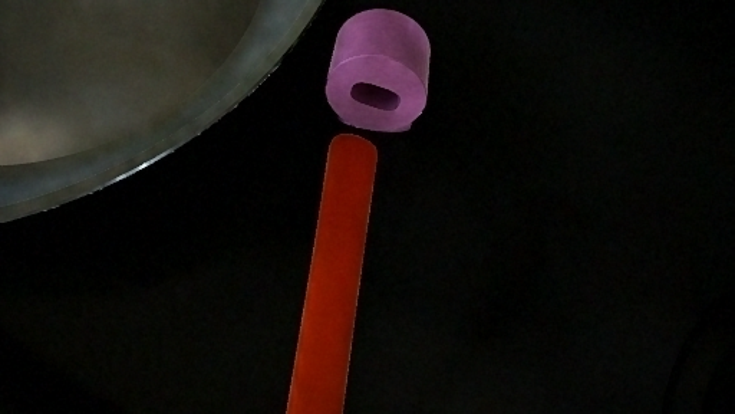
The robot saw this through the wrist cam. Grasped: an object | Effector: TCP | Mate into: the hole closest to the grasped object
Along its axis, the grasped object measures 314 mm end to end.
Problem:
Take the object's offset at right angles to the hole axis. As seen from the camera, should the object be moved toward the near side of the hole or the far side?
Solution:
near
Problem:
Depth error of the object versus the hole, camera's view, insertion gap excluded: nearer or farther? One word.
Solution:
farther
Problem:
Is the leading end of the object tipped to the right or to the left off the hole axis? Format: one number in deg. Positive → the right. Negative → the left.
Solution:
-1
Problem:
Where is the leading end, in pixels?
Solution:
(355, 138)
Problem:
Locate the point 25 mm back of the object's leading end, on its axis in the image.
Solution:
(345, 200)
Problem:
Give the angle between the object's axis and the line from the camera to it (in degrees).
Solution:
51
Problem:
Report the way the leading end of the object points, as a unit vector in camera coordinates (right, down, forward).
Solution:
[0.10, -0.85, 0.52]
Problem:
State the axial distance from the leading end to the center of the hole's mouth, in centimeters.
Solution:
1.43
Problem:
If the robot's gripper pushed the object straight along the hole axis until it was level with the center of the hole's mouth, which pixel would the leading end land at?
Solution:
(360, 108)
